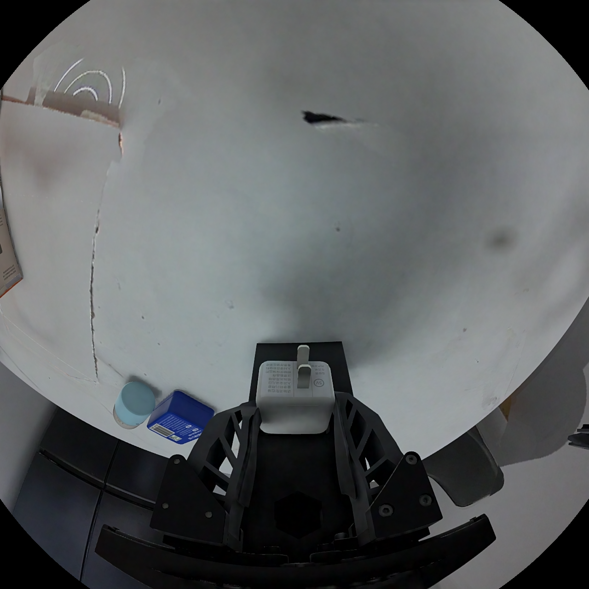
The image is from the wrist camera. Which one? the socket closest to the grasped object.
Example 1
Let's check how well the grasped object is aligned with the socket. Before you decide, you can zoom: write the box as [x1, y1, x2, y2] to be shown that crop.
[200, 330, 350, 480]
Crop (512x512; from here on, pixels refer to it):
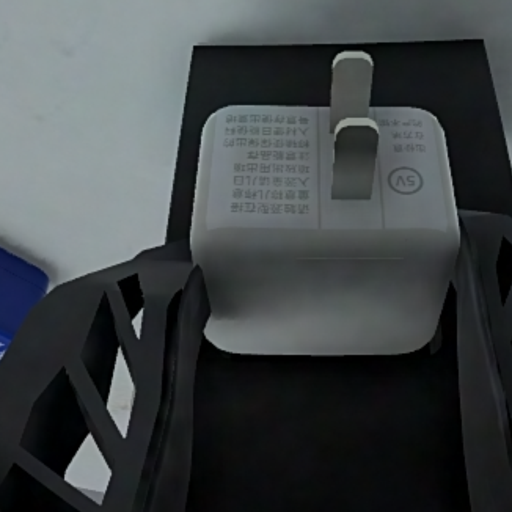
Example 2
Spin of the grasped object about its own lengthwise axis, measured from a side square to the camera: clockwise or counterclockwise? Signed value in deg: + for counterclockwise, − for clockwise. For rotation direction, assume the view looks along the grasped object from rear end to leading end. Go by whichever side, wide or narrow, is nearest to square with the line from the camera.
4
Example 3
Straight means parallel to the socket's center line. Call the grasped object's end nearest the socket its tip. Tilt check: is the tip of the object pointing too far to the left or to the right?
left
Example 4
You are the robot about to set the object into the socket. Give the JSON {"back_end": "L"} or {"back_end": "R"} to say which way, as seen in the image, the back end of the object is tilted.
{"back_end": "R"}
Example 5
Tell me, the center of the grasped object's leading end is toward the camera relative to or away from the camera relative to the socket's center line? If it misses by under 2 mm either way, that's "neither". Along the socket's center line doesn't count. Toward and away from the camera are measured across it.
Toward
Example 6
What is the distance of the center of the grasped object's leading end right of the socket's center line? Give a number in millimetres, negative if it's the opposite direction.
-2
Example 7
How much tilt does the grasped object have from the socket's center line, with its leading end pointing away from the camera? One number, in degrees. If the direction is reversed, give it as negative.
-1
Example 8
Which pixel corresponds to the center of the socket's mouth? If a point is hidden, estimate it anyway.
(328, 293)
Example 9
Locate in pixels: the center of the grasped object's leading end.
(317, 296)
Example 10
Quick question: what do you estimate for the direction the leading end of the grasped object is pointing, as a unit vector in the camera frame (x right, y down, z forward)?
[-0.04, 0.86, 0.51]
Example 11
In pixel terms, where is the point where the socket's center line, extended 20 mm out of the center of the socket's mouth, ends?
(326, 236)
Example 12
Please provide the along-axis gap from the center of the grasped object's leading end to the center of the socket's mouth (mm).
4 mm
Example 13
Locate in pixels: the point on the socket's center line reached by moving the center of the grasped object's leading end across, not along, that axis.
(328, 282)
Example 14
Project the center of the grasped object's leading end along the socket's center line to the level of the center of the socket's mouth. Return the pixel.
(318, 307)
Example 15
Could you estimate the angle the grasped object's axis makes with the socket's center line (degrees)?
4 degrees
